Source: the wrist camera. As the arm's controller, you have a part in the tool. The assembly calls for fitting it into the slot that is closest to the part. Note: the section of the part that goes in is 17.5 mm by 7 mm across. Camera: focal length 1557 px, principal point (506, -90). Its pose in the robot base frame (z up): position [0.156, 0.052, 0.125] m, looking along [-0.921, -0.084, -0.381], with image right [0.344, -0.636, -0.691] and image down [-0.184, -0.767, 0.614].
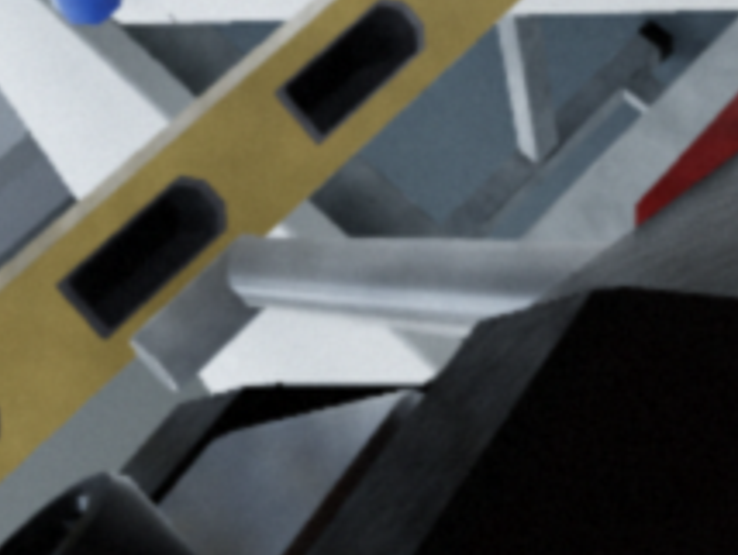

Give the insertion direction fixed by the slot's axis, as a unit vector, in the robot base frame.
[-1.00, 0.00, 0.00]

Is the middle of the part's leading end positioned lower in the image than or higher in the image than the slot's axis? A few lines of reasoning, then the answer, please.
Leading end at (207, 304), slot at (149, 251)
Gap along the axis ≈ 20.4 mm
Pushed straight in, it lands at (178, 296)
Its miss has a component of 45.5 px down in the image
Scale that way ≈ 8.67 px/mm
Offset = 45.5 / 8.67 = 5.2 mm
Final answer: Lower

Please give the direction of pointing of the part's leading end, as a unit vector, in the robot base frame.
[-1.00, 0.06, 0.07]

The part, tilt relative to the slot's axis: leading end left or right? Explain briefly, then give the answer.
Leading end at (207, 304)
50 mm back along its center line: (373, 332)
If it were straight, that would be at (316, 336)
The difference has a component of 58.3 px right
At about 12.59 px/mm, that's 58.3 / 12.59 = 4.6 mm
Its tail end leans asin(4.6 / 50) = 5° that way, so its leading end points left
Final answer: Left

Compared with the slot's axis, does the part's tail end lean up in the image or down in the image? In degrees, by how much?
0°

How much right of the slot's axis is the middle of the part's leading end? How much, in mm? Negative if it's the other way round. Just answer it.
3.7

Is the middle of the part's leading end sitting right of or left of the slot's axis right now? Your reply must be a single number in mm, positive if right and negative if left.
3.7

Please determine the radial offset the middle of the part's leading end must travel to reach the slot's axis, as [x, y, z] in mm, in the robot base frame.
[0.0, 6.4, -0.8]

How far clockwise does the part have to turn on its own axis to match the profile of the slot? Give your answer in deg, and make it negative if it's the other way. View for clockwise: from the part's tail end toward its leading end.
0
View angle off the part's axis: 15°
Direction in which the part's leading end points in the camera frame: [-0.43, 0.18, 0.88]
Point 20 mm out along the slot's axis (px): (173, 254)
